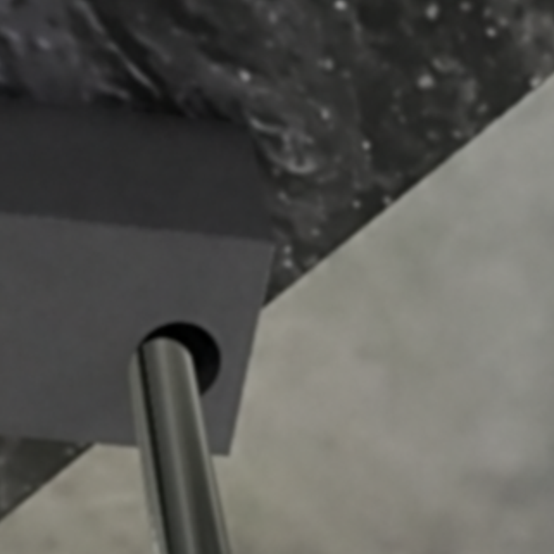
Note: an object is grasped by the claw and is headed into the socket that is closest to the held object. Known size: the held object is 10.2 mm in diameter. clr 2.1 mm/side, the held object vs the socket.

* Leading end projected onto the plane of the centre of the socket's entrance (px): [158, 351]
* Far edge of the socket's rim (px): [182, 403]
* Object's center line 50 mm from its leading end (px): [180, 490]
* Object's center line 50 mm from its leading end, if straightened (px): [182, 537]

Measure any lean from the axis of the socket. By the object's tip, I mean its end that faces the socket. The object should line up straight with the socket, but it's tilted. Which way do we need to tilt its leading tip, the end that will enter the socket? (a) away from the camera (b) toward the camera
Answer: b
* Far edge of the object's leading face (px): [165, 401]

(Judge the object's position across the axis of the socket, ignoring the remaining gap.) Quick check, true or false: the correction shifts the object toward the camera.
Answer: False

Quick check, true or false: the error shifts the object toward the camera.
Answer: True
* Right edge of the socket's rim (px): [221, 355]
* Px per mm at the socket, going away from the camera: 5.7
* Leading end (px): [160, 370]
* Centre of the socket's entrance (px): [176, 363]
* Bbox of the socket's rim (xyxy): [132, 321, 221, 404]
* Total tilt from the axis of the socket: 8.2°
